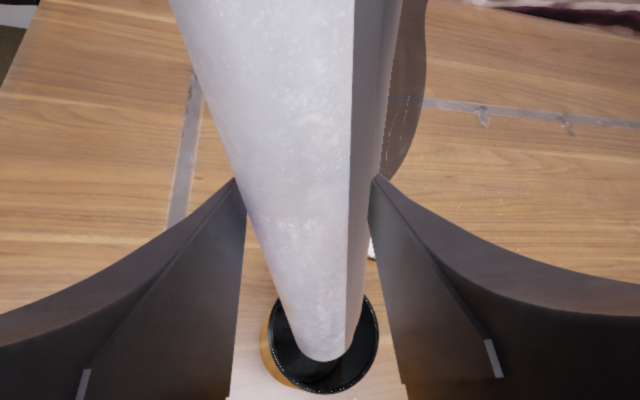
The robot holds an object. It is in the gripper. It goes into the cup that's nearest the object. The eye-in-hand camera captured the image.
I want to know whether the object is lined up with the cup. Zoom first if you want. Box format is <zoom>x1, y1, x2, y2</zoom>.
<zoom>260, 90, 570, 400</zoom>
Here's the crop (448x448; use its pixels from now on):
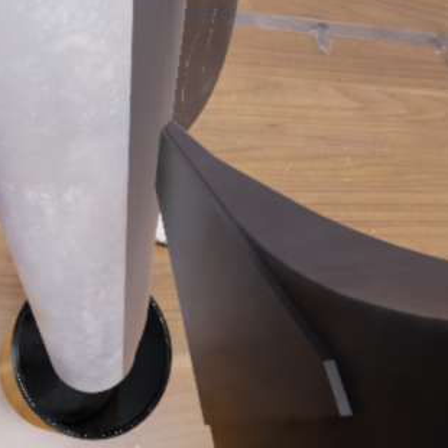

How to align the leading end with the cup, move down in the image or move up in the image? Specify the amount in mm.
1.5 mm up

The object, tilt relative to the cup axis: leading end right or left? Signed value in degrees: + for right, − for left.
+15

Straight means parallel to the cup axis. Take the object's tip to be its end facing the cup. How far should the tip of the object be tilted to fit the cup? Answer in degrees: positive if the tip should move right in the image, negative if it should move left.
-15°

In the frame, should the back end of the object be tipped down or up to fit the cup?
down
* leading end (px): [92, 347]
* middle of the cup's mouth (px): [94, 346]
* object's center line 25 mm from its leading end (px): [90, 331]
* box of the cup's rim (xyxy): [17, 270, 166, 433]
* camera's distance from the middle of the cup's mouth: 30.4 cm
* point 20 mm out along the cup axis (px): [103, 342]
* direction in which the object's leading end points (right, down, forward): [0.04, 0.59, 0.80]
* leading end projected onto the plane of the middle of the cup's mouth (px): [87, 349]
